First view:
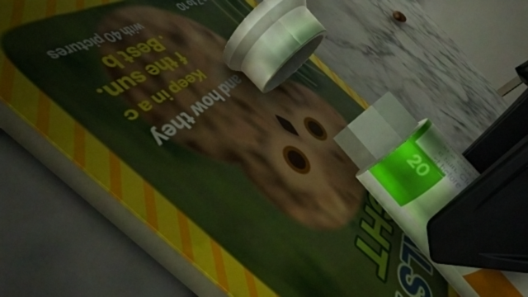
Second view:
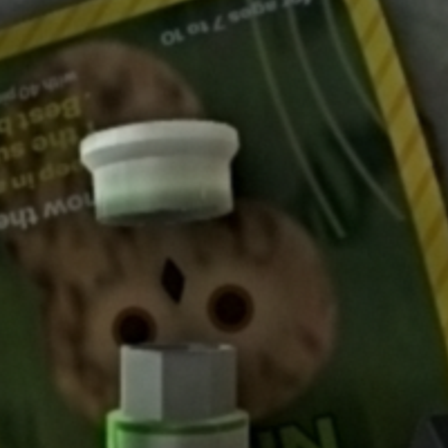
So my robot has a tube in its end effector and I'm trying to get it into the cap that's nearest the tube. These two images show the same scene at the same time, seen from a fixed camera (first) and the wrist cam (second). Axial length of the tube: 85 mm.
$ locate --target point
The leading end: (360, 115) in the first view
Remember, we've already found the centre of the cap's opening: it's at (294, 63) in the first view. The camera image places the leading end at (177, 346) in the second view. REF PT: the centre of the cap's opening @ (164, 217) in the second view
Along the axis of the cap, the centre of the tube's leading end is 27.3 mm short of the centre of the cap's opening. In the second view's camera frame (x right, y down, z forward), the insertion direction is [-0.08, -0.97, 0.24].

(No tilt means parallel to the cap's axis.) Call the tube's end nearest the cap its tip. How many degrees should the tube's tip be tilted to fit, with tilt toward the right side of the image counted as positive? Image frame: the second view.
-4°
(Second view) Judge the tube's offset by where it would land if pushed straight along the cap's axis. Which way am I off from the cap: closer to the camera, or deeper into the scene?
Closer to the camera.
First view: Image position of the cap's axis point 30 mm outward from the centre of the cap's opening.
(355, 130)
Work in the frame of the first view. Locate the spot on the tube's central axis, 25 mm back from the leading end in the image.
(413, 174)
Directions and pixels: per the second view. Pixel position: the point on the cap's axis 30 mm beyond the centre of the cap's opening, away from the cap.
(176, 358)
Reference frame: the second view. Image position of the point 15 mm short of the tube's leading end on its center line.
(177, 419)
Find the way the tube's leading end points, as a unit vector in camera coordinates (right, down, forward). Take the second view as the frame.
[0.00, -0.97, 0.24]
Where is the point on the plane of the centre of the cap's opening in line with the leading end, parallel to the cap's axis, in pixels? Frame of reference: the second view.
(166, 214)
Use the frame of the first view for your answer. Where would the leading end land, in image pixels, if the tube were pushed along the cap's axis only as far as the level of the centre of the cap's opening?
(304, 53)
